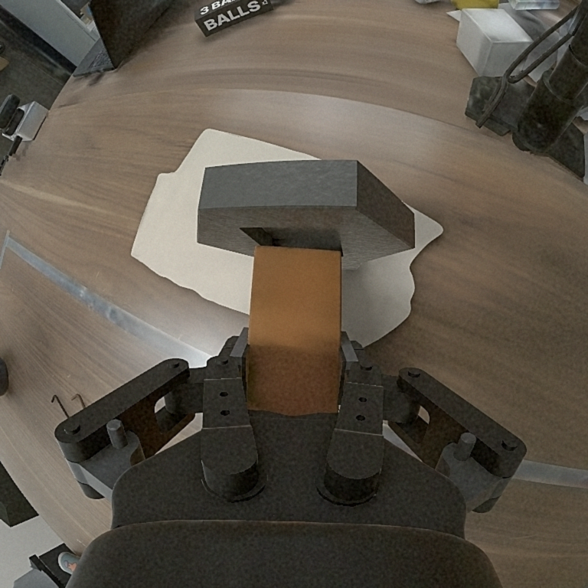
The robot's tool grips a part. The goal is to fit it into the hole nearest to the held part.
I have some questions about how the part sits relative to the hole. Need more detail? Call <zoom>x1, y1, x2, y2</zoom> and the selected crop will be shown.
<zoom>120, 190, 440, 510</zoom>
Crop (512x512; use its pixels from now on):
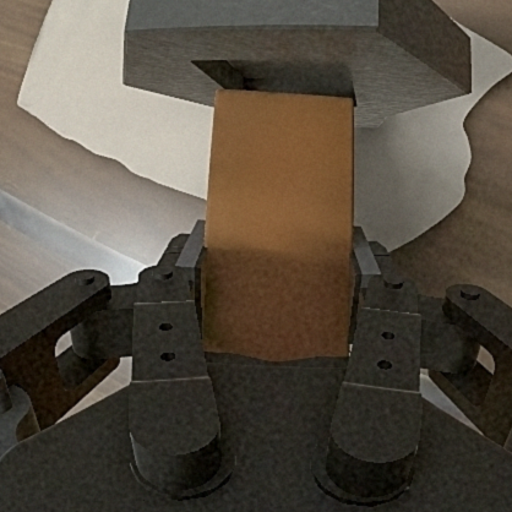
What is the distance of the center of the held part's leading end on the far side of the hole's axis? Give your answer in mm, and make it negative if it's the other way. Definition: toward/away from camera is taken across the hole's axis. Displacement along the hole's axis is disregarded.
+16.9
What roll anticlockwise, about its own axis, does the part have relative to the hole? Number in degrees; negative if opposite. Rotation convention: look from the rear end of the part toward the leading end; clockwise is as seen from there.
-11.3
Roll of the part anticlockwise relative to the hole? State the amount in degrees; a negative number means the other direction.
-11.3
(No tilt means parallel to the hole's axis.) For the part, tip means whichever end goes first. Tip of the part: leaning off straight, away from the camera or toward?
Away
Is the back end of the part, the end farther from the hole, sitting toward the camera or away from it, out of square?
Toward the camera
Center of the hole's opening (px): [285, 86]
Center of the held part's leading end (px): [283, 120]
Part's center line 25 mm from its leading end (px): [278, 190]
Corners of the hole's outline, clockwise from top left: [188, 60], [348, 61], [357, 107], [242, 103]
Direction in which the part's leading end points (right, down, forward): [0.07, -0.97, 0.24]
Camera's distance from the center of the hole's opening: 15.4 cm
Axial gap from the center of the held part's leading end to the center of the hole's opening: 7.9 mm
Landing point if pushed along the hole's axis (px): [285, 97]
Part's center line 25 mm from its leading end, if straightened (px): [278, 191]
